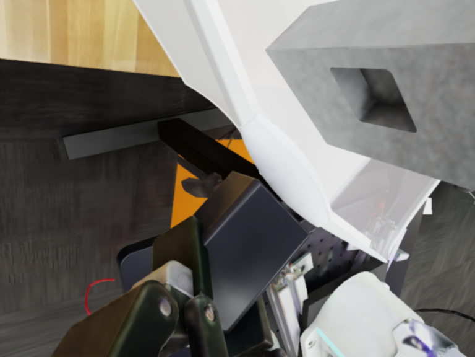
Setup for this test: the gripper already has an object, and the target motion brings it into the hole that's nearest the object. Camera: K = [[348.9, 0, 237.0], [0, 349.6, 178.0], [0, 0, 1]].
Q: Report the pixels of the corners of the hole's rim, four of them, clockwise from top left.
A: (328, 67), (390, 69), (418, 133), (358, 121)
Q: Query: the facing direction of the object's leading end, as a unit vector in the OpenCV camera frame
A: [0.68, -0.72, 0.13]
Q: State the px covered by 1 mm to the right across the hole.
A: 2.2
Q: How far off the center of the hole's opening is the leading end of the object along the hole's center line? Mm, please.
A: 66.6 mm
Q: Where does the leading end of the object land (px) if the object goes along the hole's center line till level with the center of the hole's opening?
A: (364, 96)
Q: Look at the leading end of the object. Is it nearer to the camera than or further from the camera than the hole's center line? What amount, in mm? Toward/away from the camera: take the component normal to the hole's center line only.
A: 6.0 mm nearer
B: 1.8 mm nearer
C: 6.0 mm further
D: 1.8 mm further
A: D
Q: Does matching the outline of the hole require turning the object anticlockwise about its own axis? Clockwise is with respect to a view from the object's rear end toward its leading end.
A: no
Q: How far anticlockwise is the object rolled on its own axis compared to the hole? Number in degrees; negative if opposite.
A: 15
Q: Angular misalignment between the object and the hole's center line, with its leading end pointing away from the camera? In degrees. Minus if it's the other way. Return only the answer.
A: 1
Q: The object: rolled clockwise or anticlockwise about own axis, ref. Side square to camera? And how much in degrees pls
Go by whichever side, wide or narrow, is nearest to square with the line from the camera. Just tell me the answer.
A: clockwise, 24 deg
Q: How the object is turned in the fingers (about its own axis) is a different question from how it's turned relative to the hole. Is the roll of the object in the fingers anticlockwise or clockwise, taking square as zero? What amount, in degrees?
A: anticlockwise, 18 deg
